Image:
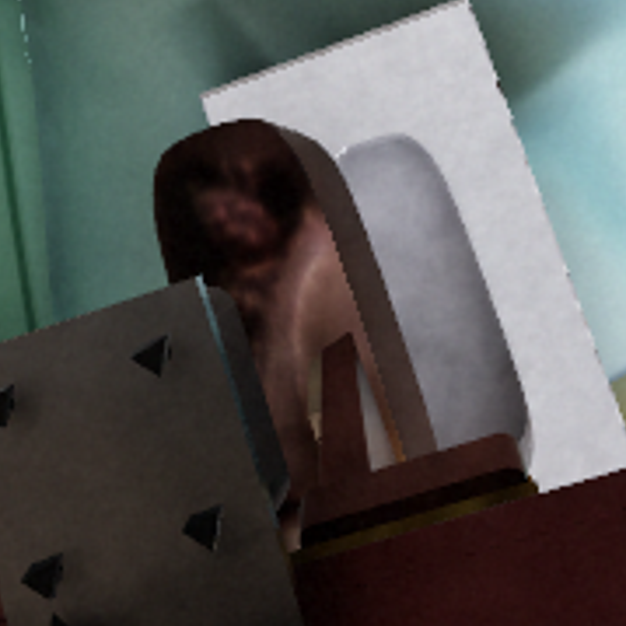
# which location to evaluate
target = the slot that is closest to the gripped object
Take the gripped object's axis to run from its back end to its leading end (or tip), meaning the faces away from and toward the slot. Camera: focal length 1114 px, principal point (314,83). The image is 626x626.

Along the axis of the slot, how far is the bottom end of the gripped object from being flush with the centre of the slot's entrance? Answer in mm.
Hard to tell from nearly end-on: probably 21 to 47 mm. A side view would help.
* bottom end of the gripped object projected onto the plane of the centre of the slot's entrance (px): (345,304)
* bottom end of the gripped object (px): (327,341)
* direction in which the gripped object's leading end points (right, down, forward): [0.20, 0.11, 0.97]
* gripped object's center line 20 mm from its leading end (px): (305,354)
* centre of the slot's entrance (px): (427,315)
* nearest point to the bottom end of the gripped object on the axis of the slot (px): (422,353)
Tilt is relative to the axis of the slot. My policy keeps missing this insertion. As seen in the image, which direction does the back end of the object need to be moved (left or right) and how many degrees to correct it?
Right, 4 degrees
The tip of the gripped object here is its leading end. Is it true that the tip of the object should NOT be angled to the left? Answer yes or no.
no
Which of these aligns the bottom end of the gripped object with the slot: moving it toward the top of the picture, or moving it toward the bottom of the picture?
down
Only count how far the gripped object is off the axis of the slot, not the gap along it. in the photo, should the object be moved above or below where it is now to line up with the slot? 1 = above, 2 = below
2
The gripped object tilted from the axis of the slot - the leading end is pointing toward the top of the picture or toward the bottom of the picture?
down
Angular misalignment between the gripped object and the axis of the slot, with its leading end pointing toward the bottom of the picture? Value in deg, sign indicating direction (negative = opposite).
+6
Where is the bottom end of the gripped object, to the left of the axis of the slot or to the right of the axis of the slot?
left
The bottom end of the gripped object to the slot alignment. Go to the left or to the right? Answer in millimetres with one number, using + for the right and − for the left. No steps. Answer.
+17.9
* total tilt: 8°
